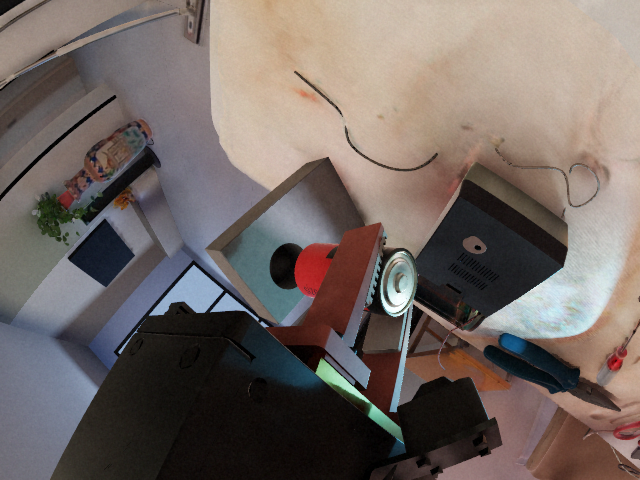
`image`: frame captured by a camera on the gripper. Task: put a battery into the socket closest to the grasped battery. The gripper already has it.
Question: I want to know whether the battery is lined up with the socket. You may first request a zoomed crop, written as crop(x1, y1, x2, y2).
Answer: crop(200, 160, 430, 390)
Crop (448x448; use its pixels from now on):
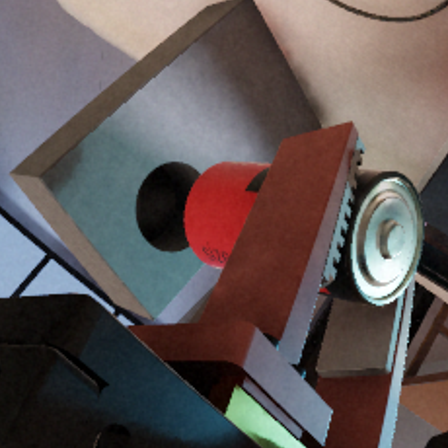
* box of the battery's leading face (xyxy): [182, 161, 265, 267]
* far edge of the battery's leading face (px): (264, 220)
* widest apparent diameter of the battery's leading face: 107 px
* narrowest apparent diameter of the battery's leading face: 81 px
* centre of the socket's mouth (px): (174, 207)
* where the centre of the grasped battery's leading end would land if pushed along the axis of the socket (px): (152, 203)
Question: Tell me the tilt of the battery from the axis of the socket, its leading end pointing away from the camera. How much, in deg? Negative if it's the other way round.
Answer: -1.3
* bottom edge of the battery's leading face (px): (218, 267)
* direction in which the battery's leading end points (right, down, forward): [-0.66, -0.03, 0.75]
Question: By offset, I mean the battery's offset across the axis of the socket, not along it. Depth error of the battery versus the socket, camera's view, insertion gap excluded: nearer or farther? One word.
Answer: nearer
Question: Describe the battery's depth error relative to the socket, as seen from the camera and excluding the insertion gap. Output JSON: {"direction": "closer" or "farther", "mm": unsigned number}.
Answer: {"direction": "closer", "mm": 9.3}
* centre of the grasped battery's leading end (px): (226, 214)
